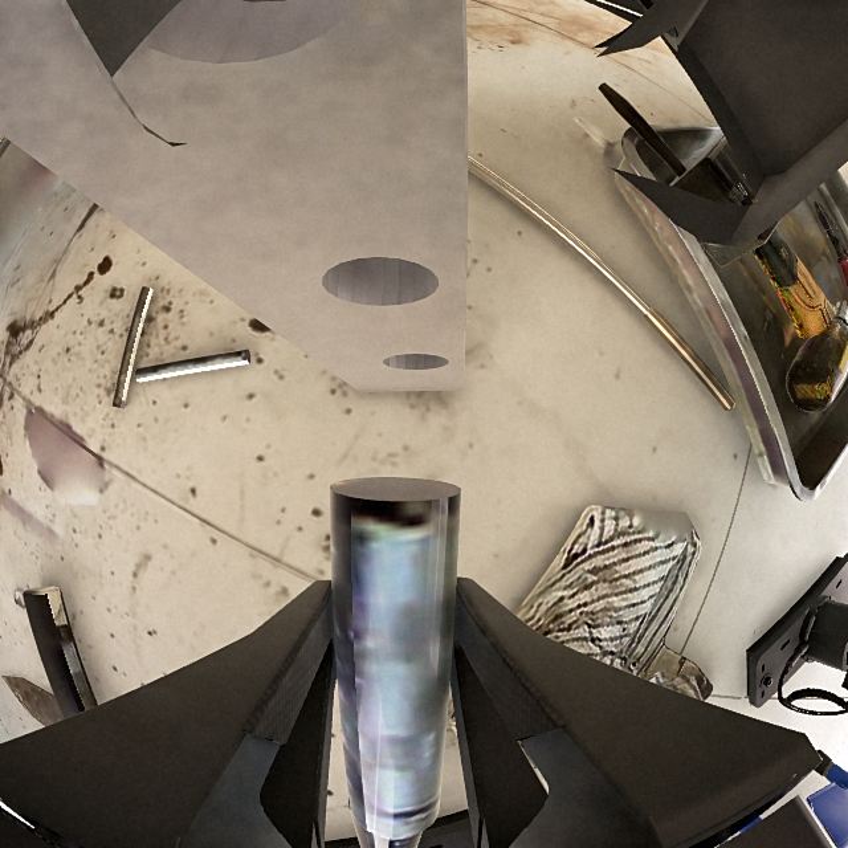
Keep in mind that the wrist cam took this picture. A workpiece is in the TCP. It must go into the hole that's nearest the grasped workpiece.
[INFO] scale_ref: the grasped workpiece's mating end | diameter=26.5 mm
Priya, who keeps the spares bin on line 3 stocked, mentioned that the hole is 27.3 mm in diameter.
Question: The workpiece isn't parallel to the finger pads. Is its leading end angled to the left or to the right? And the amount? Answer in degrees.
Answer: 0°
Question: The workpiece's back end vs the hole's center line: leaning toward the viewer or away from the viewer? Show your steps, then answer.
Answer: Leading end at (395,487)
50 mm back along its center line: (393,687)
If it were straight, that would be at (398,701)
The difference has a component of 12.9 px away from the viewer
At about 2.14 px/mm, that's 12.9 / 2.14 = 6.0 mm
Its back end leans asin(6.0 / 50) = 7° that way, so its leading end points toward the viewer
So: Away
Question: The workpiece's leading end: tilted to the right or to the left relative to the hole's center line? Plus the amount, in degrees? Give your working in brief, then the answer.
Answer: Leading end at (395,487)
50 mm back along its center line: (393,687)
If it were straight, that would be at (398,701)
The difference has a component of 4.2 px to the left
At about 4.31 px/mm, that's 4.2 / 4.31 = 1.0 mm
Its back end leans asin(1.0 / 50) = 1° that way, so its leading end points to the right
So: Right, 1°
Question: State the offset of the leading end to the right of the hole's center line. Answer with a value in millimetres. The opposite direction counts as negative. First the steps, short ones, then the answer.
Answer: Leading end at (395,487), hole at (380,284)
Gap along the axis ≈ 46.4 mm
Pushed straight in, it lands at (397,273)
Its miss has a component of 16.9 px to the right
Scale that way ≈ 4.37 px/mm
Offset = 16.9 / 4.37 = 3.9 mm
So: 3.9
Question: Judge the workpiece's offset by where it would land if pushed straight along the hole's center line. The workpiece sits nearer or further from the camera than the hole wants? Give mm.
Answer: Nearer, 6.0 mm.
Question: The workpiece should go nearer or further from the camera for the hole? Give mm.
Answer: Further, 6.0 mm.
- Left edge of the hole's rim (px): (322,284)
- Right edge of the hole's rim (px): (438,286)
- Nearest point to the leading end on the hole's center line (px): (377,485)
